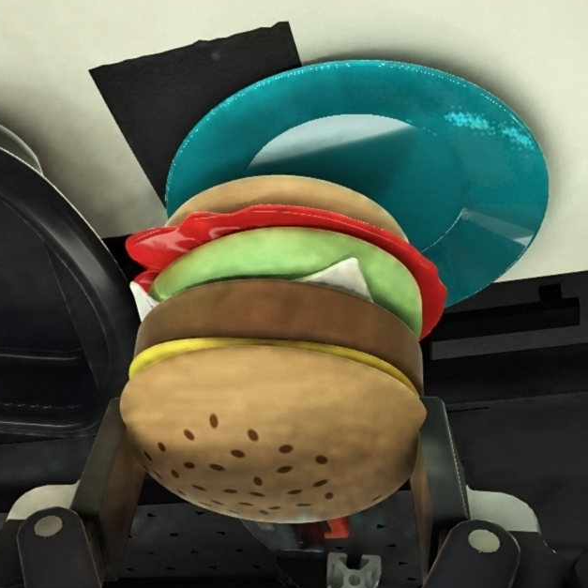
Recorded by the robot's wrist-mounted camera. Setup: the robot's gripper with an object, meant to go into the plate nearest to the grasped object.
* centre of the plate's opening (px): (350, 219)
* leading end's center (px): (283, 246)
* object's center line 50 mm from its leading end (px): (271, 426)
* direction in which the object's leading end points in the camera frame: [0.09, -0.88, 0.47]
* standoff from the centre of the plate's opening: 12.0 mm
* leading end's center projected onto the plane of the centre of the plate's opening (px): (286, 212)
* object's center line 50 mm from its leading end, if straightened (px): (272, 419)

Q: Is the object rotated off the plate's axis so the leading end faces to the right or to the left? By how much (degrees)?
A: 0 deg

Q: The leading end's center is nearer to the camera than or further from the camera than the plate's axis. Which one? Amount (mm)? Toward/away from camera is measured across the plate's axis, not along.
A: nearer, 2.1 mm

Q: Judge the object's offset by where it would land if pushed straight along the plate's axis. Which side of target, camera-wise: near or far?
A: Near.

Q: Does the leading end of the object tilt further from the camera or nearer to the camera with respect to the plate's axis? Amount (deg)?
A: nearer, 5 deg
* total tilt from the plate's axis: 5 deg
